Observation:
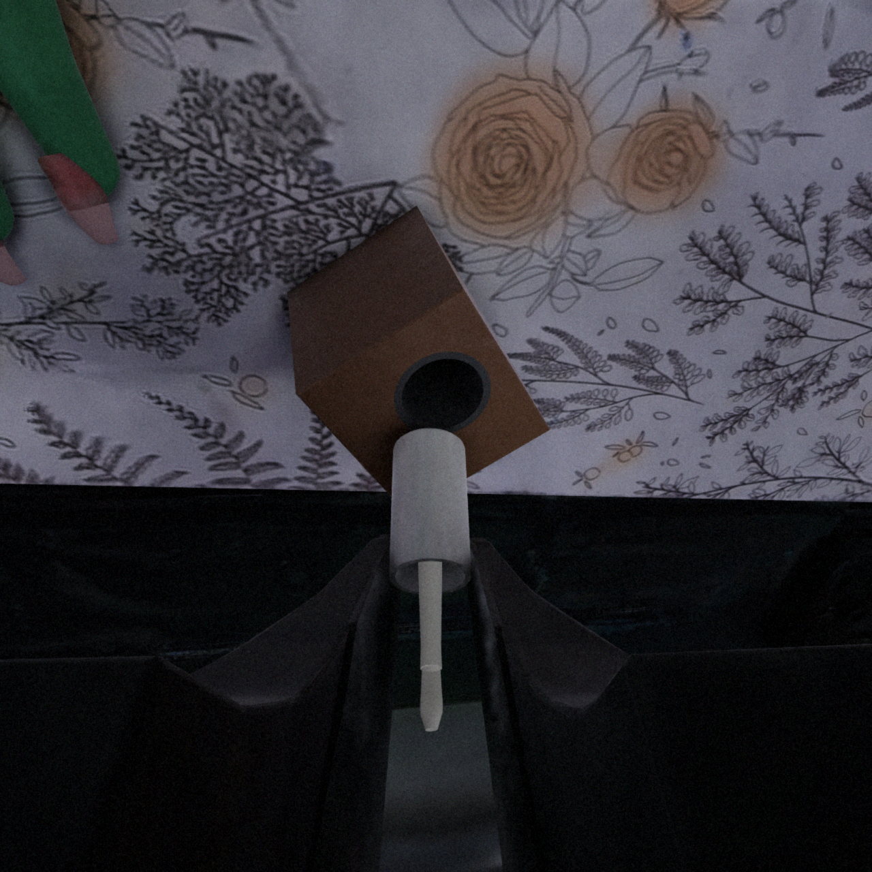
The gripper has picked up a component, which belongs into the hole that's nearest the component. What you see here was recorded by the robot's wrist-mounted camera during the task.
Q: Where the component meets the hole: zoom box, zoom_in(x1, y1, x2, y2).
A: zoom_in(320, 270, 740, 690)
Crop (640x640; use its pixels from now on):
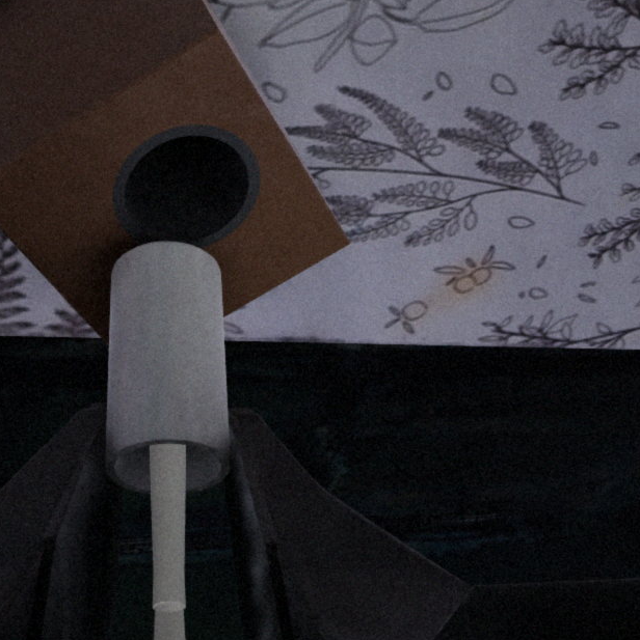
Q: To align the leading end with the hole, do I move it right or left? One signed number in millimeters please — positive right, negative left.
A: +6.6
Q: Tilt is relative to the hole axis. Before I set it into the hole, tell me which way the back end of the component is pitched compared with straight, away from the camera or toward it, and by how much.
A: Away from the camera by 12°
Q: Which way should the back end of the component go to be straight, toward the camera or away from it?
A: Toward the camera, by 12°.
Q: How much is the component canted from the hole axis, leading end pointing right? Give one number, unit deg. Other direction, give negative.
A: +14
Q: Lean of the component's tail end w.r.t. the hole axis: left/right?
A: left
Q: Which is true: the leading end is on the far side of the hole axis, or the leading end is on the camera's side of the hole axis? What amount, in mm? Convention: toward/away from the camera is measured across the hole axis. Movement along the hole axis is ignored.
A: far side, 7.7 mm
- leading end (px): (166, 271)
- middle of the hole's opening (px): (187, 190)
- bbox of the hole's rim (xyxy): [124, 135, 248, 242]
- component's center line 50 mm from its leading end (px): (169, 629)
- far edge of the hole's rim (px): (203, 238)
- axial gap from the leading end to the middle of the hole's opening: 5.9 mm
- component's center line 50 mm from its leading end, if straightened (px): (261, 563)
